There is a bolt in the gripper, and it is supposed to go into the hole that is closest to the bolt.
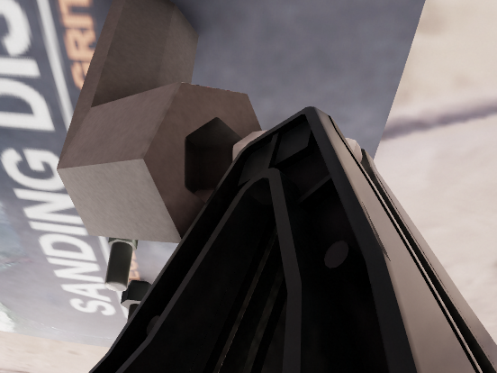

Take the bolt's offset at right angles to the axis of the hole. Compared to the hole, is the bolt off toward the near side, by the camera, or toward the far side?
Toward the far side, 7 mm.
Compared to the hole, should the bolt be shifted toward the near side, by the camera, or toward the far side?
Toward the near side, 7 mm.
